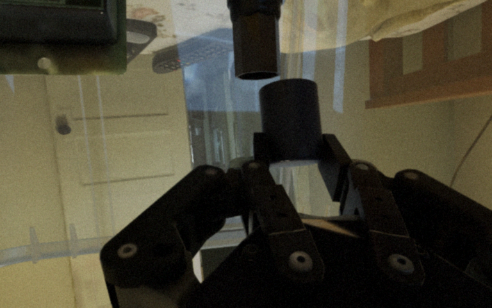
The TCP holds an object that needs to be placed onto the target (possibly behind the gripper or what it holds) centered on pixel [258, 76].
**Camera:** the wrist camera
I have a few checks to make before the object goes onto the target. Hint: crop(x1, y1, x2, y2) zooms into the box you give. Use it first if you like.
crop(170, 10, 370, 210)
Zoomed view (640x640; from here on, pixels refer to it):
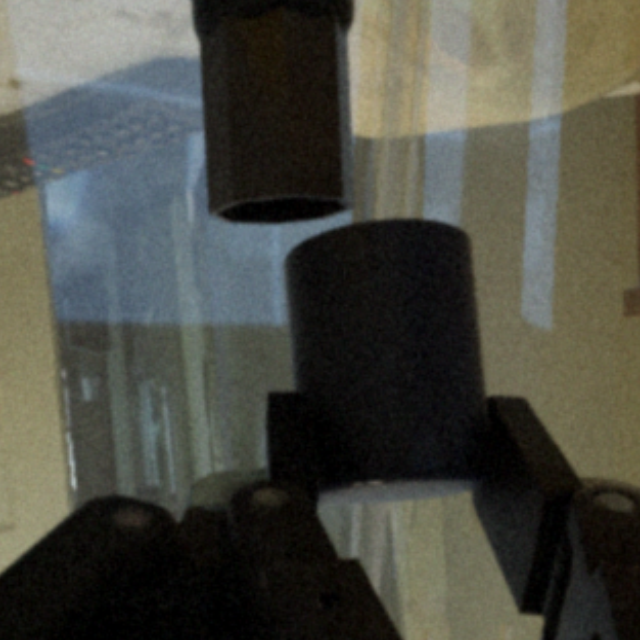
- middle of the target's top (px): (282, 211)
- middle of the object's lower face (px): (376, 256)
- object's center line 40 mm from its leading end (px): (395, 470)
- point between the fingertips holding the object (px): (388, 445)
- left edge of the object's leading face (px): (283, 265)
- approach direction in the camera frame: [-0.05, -1.00, -0.07]
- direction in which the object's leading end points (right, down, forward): [-0.06, -0.99, 0.16]
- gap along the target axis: 11 mm
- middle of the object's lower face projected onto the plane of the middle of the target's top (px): (373, 193)
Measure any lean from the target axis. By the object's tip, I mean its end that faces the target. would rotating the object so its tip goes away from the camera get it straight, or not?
no
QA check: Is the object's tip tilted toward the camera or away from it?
The tip is tilted 13° away from the camera.
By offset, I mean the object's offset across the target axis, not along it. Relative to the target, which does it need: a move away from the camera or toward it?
away
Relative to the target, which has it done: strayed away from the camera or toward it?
toward
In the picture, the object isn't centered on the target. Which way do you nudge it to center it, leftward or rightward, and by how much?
Leftward, 18 mm
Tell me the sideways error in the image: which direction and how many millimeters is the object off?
Right, 18 mm
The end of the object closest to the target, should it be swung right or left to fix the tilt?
It should be swung right.
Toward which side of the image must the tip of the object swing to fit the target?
Right
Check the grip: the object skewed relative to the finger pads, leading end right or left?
left
